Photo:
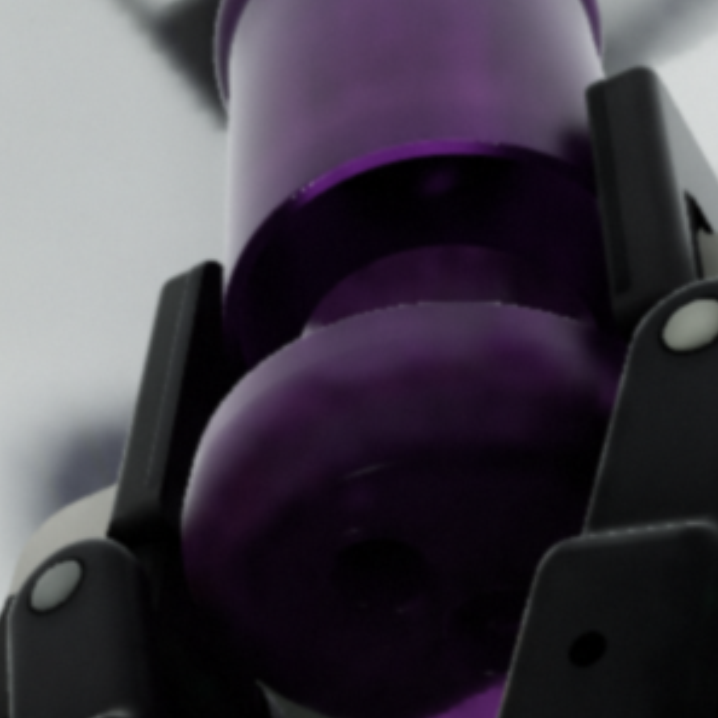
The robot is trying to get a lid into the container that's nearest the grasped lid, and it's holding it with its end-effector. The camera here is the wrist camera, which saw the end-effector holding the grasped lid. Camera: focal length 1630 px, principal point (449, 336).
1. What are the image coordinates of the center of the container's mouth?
(446, 326)

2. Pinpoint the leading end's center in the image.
(450, 366)

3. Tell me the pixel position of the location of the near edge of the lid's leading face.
(434, 245)

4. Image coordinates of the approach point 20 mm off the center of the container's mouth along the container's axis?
(465, 473)

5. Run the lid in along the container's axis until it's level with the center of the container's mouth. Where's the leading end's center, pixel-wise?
(448, 345)

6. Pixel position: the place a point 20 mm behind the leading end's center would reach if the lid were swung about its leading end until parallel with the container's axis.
(470, 518)

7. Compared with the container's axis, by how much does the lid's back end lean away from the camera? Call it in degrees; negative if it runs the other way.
0

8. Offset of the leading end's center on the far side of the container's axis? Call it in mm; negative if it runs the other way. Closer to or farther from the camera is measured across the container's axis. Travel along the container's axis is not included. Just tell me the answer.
2
